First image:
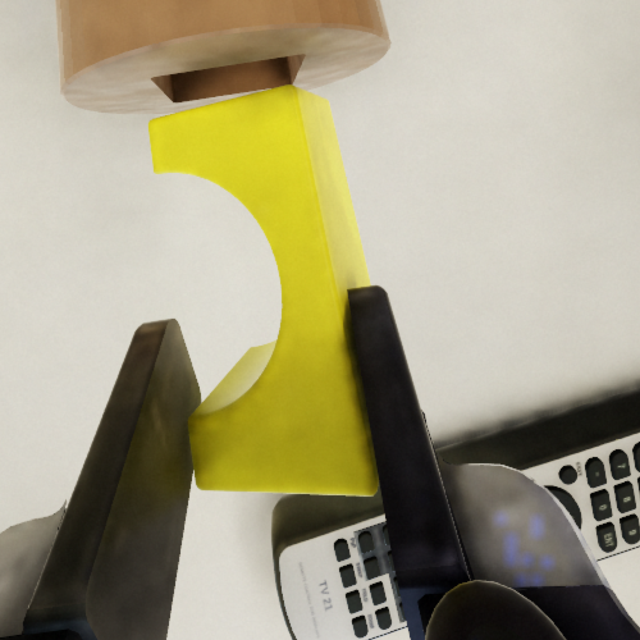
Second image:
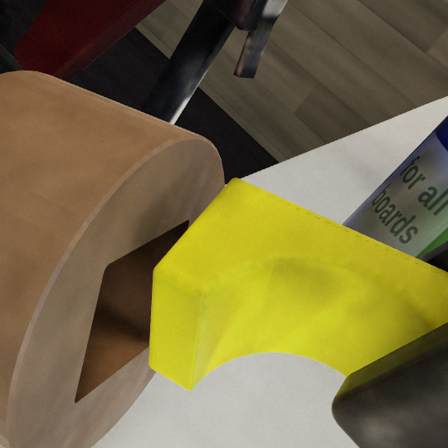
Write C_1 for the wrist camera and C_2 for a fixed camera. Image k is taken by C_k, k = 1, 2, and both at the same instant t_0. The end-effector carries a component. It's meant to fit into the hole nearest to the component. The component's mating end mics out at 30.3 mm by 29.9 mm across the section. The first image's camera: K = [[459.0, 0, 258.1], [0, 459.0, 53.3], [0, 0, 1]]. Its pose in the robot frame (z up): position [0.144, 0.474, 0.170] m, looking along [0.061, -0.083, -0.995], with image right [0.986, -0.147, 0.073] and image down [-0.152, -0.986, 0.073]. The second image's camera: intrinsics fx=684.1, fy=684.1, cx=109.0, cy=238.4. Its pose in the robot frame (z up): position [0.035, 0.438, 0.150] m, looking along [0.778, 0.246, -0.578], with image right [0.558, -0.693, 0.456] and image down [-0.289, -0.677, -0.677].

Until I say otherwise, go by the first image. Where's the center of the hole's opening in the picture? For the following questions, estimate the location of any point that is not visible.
[231, 81]

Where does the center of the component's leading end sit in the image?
[245, 106]

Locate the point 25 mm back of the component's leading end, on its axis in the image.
[267, 232]

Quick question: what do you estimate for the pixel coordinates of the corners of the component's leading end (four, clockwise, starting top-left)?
[144, 118], [293, 82], [329, 97], [213, 123]

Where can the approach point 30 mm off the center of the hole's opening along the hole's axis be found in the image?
[251, 212]

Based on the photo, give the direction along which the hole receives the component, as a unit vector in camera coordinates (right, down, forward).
[-0.16, -0.95, 0.26]

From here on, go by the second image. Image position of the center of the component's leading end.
[188, 271]

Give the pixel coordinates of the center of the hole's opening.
[134, 309]

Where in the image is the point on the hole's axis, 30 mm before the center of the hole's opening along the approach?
[265, 381]

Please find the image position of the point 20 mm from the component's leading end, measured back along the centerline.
[282, 319]

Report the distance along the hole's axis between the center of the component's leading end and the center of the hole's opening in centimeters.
0.84 cm

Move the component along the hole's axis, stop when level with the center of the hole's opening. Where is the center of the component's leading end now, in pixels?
[153, 254]

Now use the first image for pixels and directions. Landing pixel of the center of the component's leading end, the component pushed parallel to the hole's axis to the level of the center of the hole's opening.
[239, 68]

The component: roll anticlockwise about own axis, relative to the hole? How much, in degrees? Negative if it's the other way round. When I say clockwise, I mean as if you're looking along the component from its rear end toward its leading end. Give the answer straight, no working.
+22

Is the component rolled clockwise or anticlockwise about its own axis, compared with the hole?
Anticlockwise

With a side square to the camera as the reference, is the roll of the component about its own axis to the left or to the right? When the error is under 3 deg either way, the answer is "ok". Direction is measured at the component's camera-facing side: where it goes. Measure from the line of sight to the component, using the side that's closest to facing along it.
Left

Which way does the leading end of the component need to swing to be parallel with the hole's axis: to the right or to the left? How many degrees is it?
1 deg right

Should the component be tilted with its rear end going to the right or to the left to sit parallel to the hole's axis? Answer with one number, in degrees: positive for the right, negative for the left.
-1

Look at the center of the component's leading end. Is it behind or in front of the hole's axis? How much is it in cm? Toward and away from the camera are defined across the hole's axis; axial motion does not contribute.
1.25 cm in front

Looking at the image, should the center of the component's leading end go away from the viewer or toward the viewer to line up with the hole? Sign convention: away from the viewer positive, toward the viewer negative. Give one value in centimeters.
+1.25

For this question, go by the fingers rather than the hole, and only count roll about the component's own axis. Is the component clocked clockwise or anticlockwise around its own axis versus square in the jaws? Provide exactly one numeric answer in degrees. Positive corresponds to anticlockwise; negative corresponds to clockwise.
+12

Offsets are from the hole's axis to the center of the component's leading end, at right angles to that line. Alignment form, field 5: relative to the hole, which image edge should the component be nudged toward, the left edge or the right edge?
Left edge

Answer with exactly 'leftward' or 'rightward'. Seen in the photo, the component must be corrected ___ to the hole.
leftward

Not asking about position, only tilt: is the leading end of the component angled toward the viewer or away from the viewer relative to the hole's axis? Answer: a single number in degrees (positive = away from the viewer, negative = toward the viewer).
-1

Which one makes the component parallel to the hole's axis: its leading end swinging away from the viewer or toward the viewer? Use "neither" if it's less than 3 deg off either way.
neither
